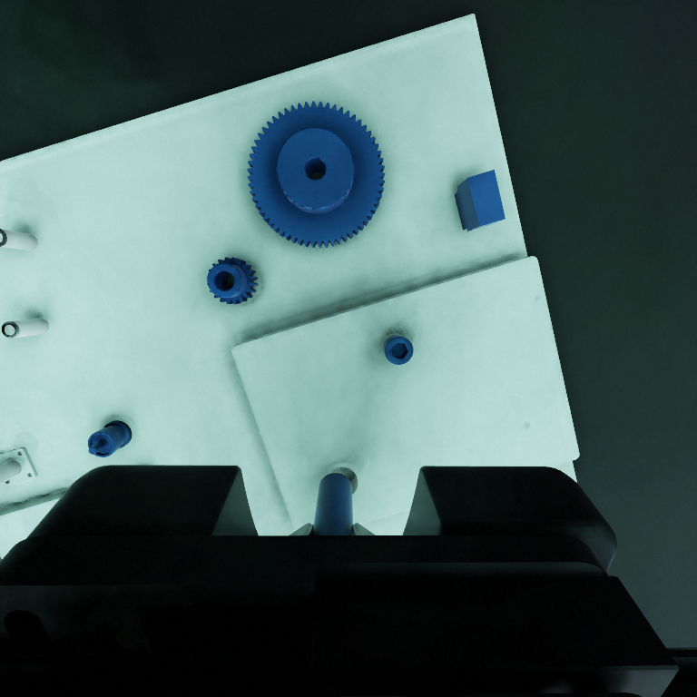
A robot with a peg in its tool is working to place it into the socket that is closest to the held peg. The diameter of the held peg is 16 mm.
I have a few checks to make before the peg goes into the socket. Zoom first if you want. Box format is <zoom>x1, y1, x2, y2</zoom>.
<zoom>270, 430, 390, 550</zoom>
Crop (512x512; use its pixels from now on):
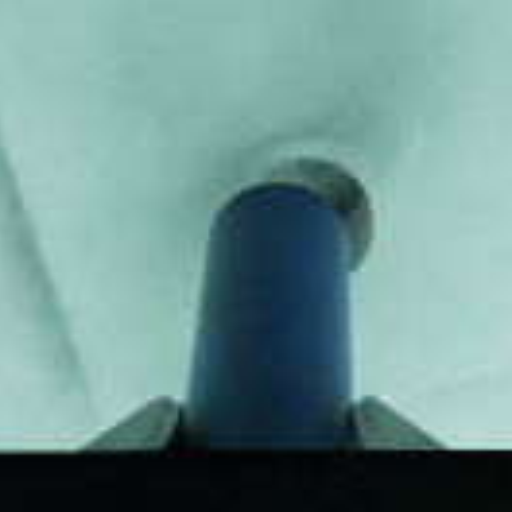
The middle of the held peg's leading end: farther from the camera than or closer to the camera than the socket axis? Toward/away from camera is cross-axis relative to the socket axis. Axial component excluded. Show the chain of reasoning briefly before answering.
Leading end at (278, 247), socket at (302, 225)
Gap along the axis ≈ 9.0 mm
Pushed straight in, it lands at (278, 209)
Its miss has a component of 17.1 px closer to the camera
Scale that way ≈ 7.97 px/mm
Offset = 17.1 / 7.97 = 2.1 mm
Answer: Closer
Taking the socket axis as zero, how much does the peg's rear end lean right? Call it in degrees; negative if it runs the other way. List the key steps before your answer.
Leading end at (278, 247)
30 mm back along its center line: (269, 408)
If it were straight, that would be at (277, 409)
The difference has a component of 8.0 px left
At about 10.62 px/mm, that's 8.0 / 10.62 = 0.8 mm
Its rear end leans asin(0.8 / 30) = 2° that way, so its leading end points right
Answer: -2
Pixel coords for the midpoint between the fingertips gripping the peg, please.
(256, 439)
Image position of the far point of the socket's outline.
(302, 292)
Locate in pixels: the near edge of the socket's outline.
(301, 157)
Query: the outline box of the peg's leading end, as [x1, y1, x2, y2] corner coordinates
[207, 181, 349, 313]
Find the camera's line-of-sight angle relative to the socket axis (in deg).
28°
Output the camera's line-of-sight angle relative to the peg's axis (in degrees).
28°
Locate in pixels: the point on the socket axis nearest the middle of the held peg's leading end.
(302, 265)
